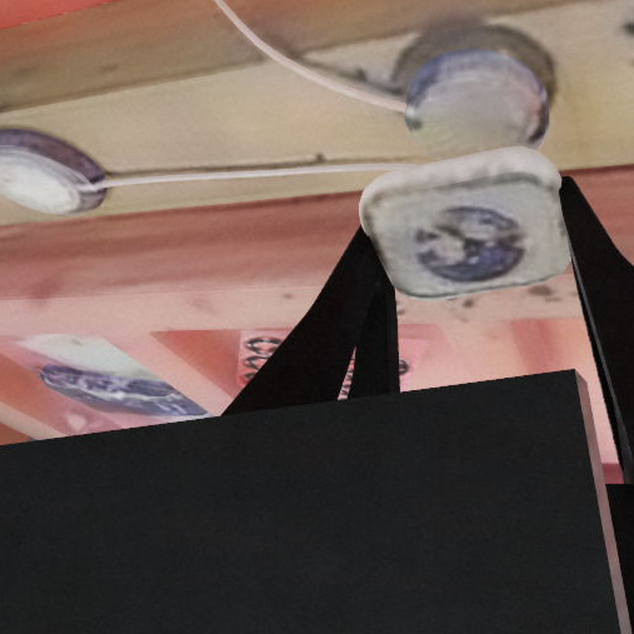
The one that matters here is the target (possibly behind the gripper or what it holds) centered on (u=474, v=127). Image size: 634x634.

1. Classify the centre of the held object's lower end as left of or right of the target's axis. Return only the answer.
Right

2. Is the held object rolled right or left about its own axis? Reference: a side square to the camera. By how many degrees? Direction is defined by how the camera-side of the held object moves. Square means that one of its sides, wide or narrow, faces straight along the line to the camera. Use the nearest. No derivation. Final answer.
Left, 13°

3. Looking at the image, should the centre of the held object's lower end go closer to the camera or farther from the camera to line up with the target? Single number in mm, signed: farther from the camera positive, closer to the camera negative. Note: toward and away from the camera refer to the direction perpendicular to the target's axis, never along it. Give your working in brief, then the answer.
Leading end at [468, 212], target at [474, 127]
Gap along the axis ≈ 18.9 mm
Pushed straight on, it lands at [474, 152]
Its miss has a component of 24.1 px farther from the camera
Scale that way ≈ 2.69 px/mm
Offset = 24.1 / 2.69 = 9.0 mm
Final answer: -9.0

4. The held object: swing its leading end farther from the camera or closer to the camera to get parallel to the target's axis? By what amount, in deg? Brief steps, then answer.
Leading end at [468, 212]
10 mm back along its center line: [469, 243]
If it were straight, that would be at [464, 247]
The difference has a component of 4.3 px closer to the camera
At about 2.4 px/mm, that's 4.3 / 2.4 = 1.8 mm
Its back end leans asin(1.8 / 10) = 10° that way, so its leading end points farther from the camera
Final answer: Closer, 10°

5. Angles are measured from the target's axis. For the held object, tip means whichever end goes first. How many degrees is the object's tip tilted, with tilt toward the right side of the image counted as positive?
-5°

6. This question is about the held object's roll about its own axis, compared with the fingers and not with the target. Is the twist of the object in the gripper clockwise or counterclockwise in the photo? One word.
counterclockwise

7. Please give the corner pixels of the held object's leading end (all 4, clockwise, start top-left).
[356, 174], [544, 135], [570, 246], [405, 276]

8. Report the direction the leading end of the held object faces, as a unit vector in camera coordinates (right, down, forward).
[0.02, -0.68, 0.74]

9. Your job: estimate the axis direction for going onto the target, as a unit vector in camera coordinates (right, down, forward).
[0.11, -0.79, 0.60]
